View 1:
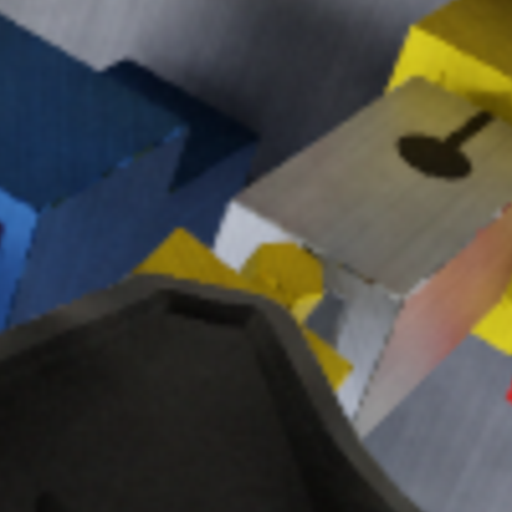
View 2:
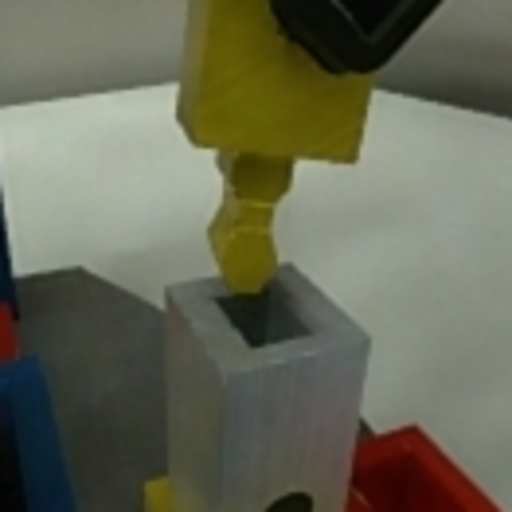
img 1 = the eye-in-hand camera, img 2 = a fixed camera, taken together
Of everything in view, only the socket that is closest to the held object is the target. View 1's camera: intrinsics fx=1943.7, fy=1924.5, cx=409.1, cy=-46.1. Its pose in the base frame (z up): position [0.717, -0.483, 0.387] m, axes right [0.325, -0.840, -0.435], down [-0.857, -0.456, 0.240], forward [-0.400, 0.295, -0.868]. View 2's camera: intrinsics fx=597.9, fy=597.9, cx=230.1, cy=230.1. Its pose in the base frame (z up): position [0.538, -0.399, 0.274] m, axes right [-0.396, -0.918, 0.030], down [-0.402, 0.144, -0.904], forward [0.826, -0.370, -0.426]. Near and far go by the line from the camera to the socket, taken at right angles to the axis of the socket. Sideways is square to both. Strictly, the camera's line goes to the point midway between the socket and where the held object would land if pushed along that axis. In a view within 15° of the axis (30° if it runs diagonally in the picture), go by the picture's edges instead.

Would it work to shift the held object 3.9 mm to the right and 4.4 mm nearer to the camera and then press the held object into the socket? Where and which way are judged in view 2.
Not yet. Swing the held object's rear end 6.0 deg to the left and 8.4 deg nearer to the camera, pivoting on its leading end. Roll it 14.0 deg anticlockwise, as seen from its rear end. Then make that move, and slide it straight in.
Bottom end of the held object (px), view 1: (274, 291)
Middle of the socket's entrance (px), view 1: (282, 333)
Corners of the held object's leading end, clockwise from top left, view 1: (286, 233), (328, 267), (263, 348), (222, 315)
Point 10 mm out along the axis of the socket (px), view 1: (232, 375)
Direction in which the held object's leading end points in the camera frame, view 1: [0.27, -0.24, 0.93]
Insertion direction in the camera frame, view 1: [0.44, -0.24, 0.87]
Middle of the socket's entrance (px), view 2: (262, 309)
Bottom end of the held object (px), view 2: (235, 276)
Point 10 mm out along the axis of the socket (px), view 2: (266, 243)
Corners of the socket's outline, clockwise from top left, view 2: (207, 290), (272, 277), (322, 329), (249, 347)
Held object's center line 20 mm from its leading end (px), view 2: (257, 136)
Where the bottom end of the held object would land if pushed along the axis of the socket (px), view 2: (234, 290)
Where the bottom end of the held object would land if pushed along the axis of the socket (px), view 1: (286, 282)
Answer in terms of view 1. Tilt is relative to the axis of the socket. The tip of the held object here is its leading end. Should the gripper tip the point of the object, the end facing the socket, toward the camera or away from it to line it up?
Toward the camera
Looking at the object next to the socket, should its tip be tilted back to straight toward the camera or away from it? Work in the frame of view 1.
Its tip should be tilted back toward the camera.
